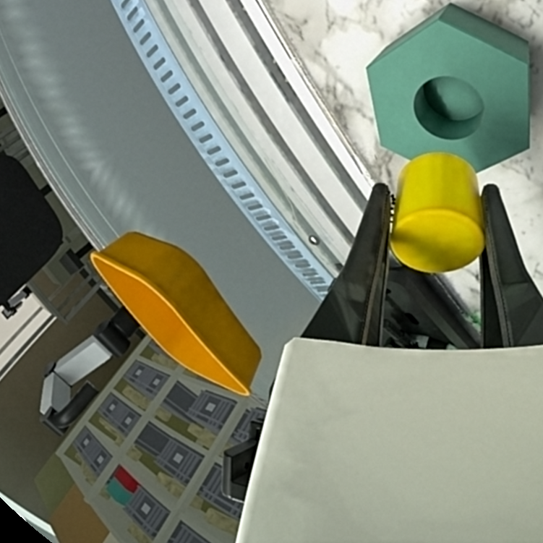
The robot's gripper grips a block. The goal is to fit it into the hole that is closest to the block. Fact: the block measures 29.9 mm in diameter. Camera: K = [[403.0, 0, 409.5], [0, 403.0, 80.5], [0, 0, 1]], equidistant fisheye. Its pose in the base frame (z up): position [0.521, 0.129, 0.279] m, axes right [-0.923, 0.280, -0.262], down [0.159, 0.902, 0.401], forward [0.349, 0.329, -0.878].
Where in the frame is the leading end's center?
x=437, y=184

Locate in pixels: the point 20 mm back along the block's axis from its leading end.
x=437, y=221

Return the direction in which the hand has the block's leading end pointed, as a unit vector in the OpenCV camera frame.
[0.05, -0.41, 0.91]

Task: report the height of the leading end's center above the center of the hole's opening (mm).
37.5

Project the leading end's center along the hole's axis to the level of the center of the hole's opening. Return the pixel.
x=454, y=132

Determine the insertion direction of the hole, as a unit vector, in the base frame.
[0.00, 0.00, -1.00]

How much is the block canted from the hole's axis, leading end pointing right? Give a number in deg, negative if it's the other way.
-11.7

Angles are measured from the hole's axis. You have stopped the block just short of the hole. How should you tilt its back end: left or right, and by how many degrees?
Left, 11.7°

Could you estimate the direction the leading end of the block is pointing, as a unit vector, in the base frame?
[0.21, -0.05, -0.98]

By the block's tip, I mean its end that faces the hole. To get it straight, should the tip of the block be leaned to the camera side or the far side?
Lean it 3.6° to the camera side.

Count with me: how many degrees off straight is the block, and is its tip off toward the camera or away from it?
3.6 degrees, away from the camera.

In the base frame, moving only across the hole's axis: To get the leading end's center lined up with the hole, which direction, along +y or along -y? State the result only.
-y

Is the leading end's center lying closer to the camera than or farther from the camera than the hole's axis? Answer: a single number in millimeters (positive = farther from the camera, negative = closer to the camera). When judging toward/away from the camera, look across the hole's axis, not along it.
10.3

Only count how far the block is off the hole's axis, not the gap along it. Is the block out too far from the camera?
Yes

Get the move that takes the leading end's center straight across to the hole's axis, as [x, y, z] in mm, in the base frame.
[0.0, -12.0, 0.0]
